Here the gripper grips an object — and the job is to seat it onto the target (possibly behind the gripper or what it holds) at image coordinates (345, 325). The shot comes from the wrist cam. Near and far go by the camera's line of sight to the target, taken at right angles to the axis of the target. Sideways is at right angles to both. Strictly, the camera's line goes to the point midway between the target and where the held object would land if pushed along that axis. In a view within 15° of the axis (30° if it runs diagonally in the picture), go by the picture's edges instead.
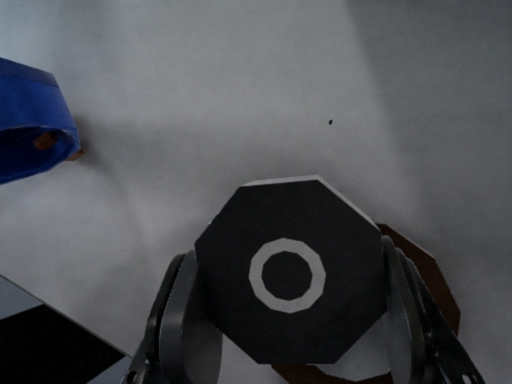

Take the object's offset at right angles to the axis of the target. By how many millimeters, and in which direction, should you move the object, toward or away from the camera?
20 mm away from the camera
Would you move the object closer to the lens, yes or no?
No
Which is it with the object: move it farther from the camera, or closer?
Move it farther from the camera, 20 mm.
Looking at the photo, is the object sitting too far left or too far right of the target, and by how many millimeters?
Too far left, 30 mm
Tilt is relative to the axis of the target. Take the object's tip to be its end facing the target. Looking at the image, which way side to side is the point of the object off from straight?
Left
